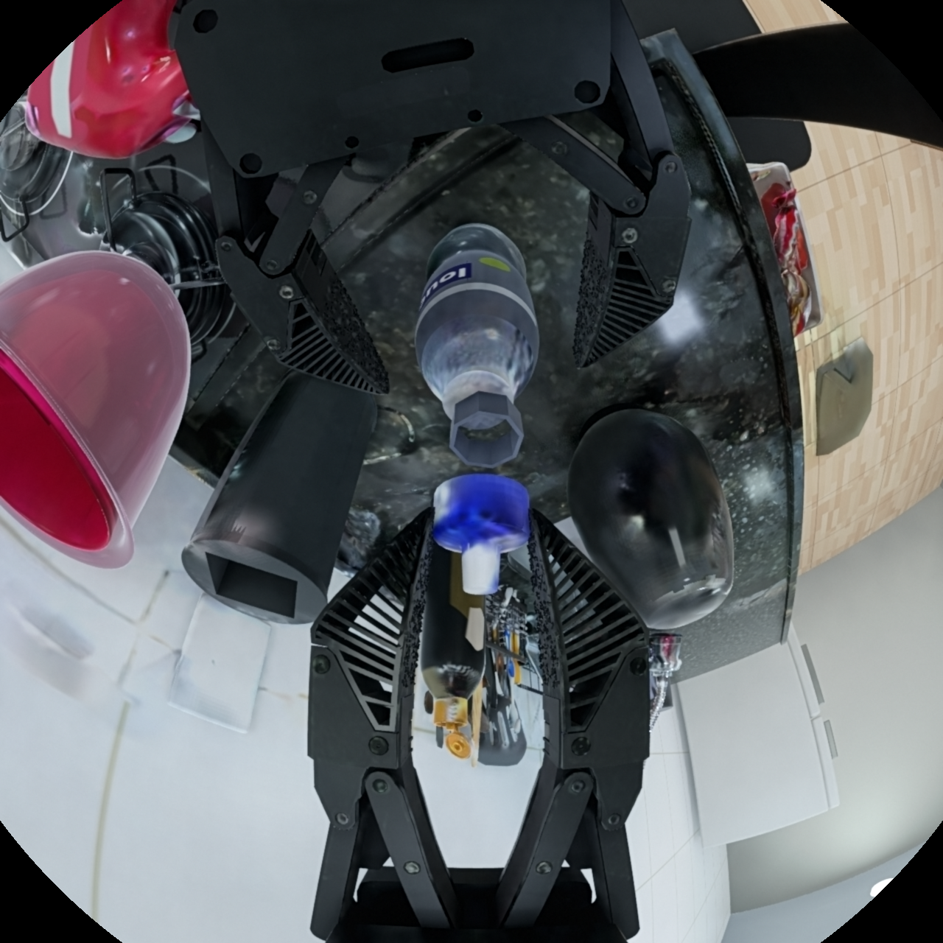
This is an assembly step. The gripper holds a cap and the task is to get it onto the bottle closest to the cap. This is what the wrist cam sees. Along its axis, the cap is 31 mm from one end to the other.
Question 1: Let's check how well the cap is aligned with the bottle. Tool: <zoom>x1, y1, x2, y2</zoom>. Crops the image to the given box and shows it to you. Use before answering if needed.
<zoom>370, 380, 630, 640</zoom>
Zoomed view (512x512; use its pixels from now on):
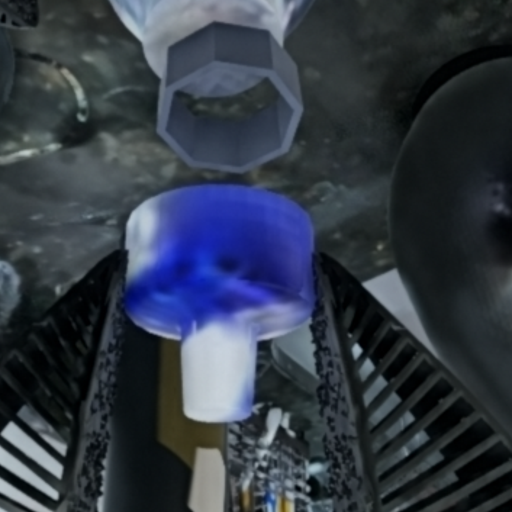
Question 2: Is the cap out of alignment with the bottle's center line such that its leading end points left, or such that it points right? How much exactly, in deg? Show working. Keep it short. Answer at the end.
Leading end at [219, 227]
30 mm back along its center line: [218, 409]
If it were straight, that would be at [222, 387]
The difference has a component of 5.1 px left
At about 7.01 px/mm, that's 5.1 / 7.01 = 0.7 mm
Its rear end leans asin(0.7 / 30) = 1° that way, so its leading end points right
Answer: Right, 1°
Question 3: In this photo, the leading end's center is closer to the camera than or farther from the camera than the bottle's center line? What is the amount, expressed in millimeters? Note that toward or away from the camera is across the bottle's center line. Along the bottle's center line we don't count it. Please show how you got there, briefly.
Leading end at [219, 227], bottle at [228, 120]
Gap along the axis ≈ 14.4 mm
Pushed straight on, it lands at [218, 166]
Its miss has a component of 46.4 px farther from the camera
Scale that way ≈ 4.39 px/mm
Offset = 46.4 / 4.39 = 10.6 mm
Answer: Farther, 10.6 mm
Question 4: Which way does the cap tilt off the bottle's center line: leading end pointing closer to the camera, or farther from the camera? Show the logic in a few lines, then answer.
Leading end at [219, 227]
30 mm back along its center line: [218, 409]
If it were straight, that would be at [222, 387]
The difference has a component of 29.0 px farther from the camera
At about 3.48 px/mm, that's 29.0 / 3.48 = 8.3 mm
Its rear end leans asin(8.3 / 30) = 16° that way, so its leading end points closer to the camera
Answer: Closer
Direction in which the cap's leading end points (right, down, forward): [0.02, -0.87, 0.50]
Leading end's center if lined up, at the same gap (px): [231, 180]
